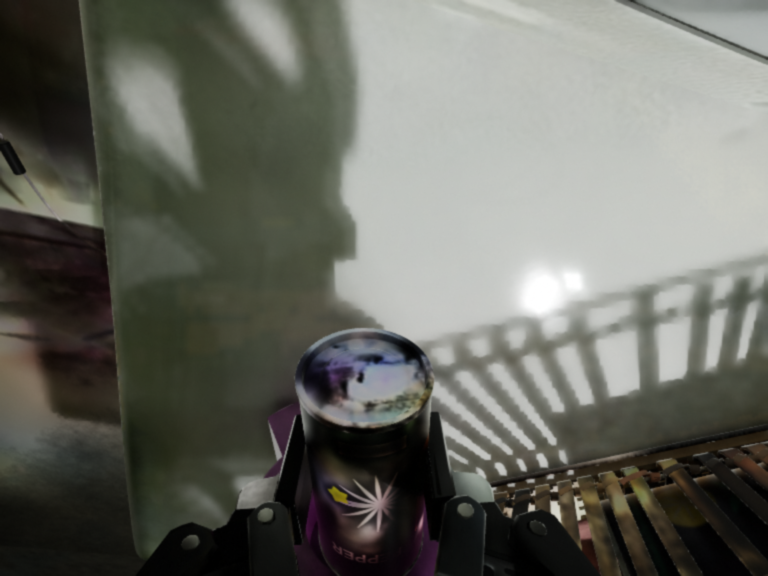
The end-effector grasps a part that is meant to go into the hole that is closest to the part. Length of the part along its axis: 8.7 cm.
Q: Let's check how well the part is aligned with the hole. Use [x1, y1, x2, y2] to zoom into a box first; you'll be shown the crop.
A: [230, 276, 530, 576]
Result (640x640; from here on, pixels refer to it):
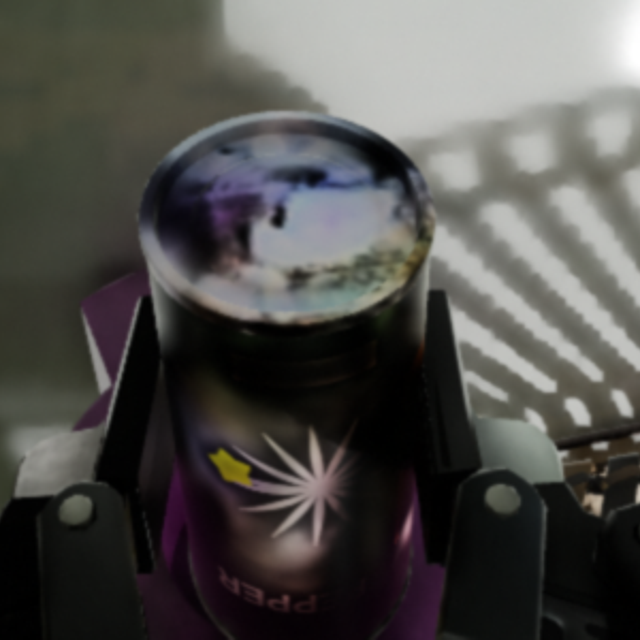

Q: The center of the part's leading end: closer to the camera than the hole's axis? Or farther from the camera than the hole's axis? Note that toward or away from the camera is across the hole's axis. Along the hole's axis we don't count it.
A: closer

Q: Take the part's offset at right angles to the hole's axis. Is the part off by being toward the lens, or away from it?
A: Toward the lens, 7.2 mm.

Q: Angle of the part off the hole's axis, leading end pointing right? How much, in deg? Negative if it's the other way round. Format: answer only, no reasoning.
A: 1

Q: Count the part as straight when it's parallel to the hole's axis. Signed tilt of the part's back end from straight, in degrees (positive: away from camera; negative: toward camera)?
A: +4°

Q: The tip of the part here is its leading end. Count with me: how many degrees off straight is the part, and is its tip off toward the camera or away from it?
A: 4 degrees, toward the camera.

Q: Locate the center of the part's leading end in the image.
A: [300, 542]

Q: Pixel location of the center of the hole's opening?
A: [270, 520]

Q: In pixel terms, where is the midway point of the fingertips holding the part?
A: [294, 325]

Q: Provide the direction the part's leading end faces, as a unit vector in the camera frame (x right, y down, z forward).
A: [0.01, 0.83, 0.55]

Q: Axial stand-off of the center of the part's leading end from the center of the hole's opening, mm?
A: 5.3 mm

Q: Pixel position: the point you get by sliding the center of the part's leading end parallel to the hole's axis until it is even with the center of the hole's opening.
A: [300, 555]
